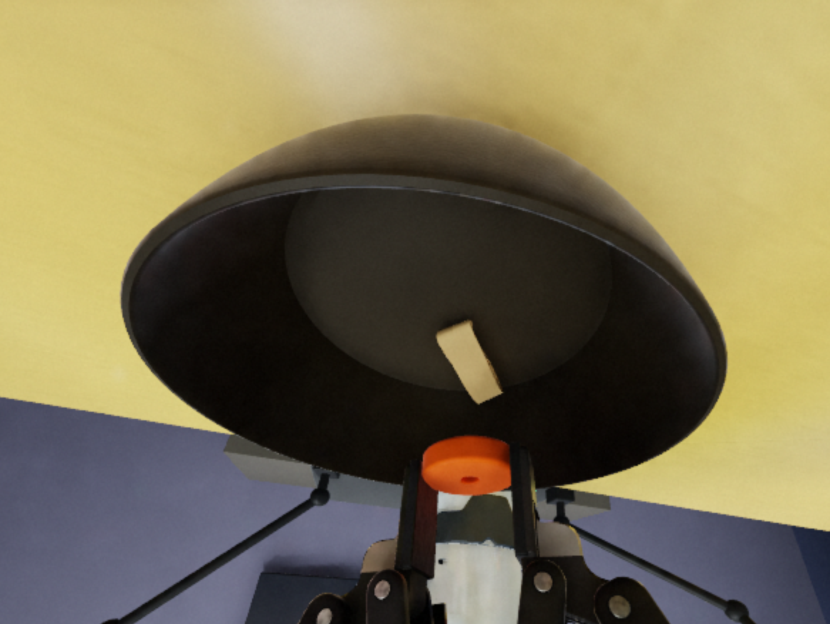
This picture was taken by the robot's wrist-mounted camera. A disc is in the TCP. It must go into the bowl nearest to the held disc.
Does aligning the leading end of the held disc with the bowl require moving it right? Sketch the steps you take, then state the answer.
Leading end at (469, 456), bowl at (435, 429)
Gap along the axis ≈ 2.5 mm
Pushed straight in, it lands at (470, 449)
Its miss has a component of 36.0 px right
Scale that way ≈ 2.67 px/mm
Offset = 36.0 / 2.67 = 13.5 mm
So: no

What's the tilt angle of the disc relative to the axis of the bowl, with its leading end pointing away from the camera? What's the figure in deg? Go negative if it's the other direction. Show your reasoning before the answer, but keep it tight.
Leading end at (469, 456)
10 mm back along its center line: (470, 480)
If it were straight, that would be at (468, 480)
The difference has a component of 0.7 px towards the camera
At about 0.75 px/mm, that's 0.7 / 0.75 = 0.9 mm
Its back end leans asin(0.9 / 10) = 5° that way, so its leading end points away from the camera
So: +5

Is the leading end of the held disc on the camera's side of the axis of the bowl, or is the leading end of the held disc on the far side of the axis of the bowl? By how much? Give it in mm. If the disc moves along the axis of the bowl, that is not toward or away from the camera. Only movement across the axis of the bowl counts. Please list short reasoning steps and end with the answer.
Leading end at (469, 456), bowl at (435, 429)
Gap along the axis ≈ 2.5 mm
Pushed straight in, it lands at (470, 449)
Its miss has a component of 16.9 px away from the camera
Scale that way ≈ 1.01 px/mm
Offset = 16.9 / 1.01 = 16.7 mm
So: far side, 16.7 mm

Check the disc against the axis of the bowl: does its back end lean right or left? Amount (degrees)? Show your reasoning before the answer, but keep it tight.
Leading end at (469, 456)
10 mm back along its center line: (470, 480)
If it were straight, that would be at (468, 480)
The difference has a component of 1.9 px right
At about 2.63 px/mm, that's 1.9 / 2.63 = 0.7 mm
Its back end leans asin(0.7 / 10) = 4° that way, so its leading end points left
So: right, 4°
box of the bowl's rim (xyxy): [133, 190, 715, 490]
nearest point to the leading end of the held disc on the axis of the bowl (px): (434, 436)
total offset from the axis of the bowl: 21.5 mm
